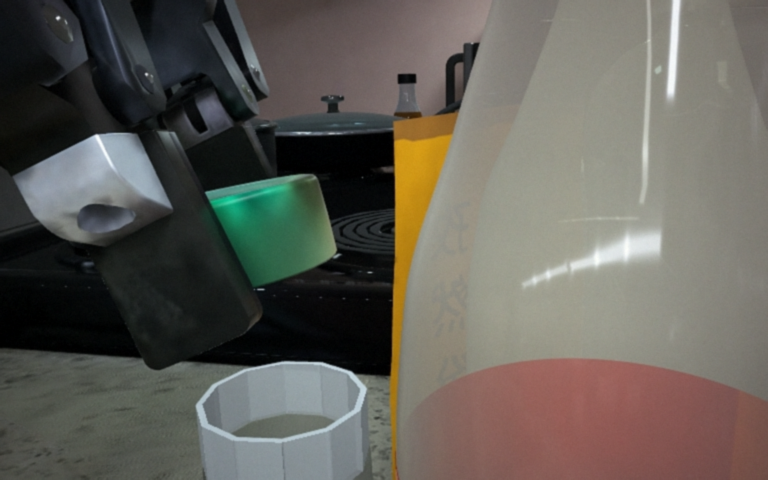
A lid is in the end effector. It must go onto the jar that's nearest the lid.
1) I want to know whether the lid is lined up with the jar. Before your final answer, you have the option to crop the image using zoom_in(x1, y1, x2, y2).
zoom_in(50, 100, 430, 480)
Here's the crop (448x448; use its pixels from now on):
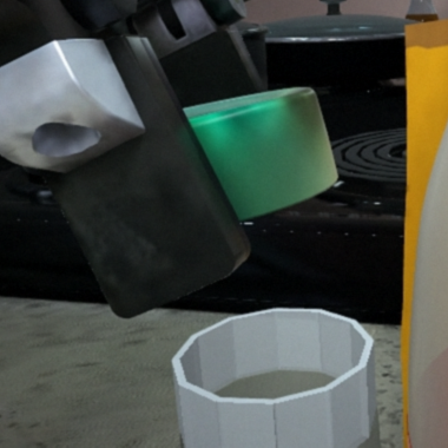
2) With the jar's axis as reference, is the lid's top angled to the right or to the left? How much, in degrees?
left, 10°
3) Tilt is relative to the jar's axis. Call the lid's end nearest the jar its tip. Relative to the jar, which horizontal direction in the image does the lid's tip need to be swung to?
Left
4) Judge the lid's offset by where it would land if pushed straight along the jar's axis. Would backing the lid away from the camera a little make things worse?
Yes
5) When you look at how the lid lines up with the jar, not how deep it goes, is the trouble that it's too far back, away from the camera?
Yes
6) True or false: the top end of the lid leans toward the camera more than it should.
False
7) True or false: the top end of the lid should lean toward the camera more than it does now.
True
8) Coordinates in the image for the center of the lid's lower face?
(224, 205)
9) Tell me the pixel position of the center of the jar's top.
(274, 349)
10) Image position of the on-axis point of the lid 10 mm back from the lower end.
(210, 151)
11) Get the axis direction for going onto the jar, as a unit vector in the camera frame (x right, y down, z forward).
[0.03, 0.97, 0.24]
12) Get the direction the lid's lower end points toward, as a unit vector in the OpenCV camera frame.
[0.22, 0.96, 0.16]
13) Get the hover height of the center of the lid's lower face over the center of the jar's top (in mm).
27.2 mm
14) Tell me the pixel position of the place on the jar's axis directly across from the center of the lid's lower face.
(263, 209)
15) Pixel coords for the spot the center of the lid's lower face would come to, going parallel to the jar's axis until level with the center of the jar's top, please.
(236, 342)
